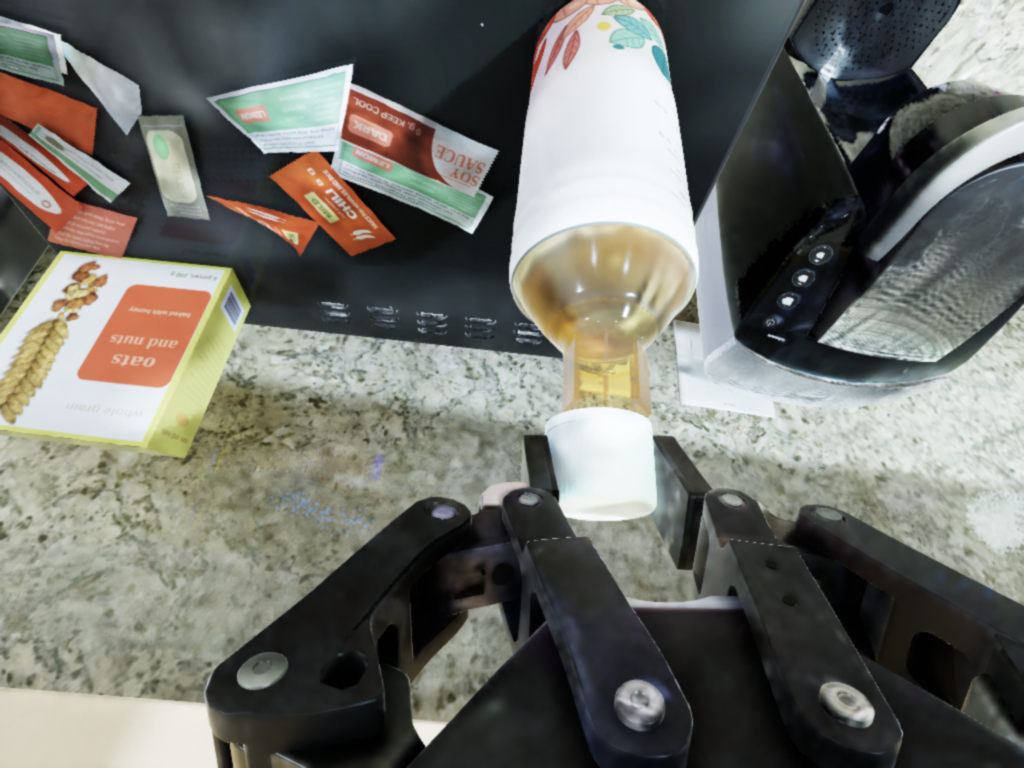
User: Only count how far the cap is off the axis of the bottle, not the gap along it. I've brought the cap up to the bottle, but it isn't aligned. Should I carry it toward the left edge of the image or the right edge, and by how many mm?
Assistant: The right edge, 2.7 mm

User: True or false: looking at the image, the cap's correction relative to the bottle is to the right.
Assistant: True

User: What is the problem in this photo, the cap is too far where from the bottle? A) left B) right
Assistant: A

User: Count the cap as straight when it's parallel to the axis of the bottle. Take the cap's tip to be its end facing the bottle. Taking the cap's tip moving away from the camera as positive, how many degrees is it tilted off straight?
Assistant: -5°

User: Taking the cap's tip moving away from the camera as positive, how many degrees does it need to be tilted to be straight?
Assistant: 5°

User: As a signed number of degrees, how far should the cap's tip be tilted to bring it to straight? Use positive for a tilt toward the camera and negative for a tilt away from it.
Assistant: -5°
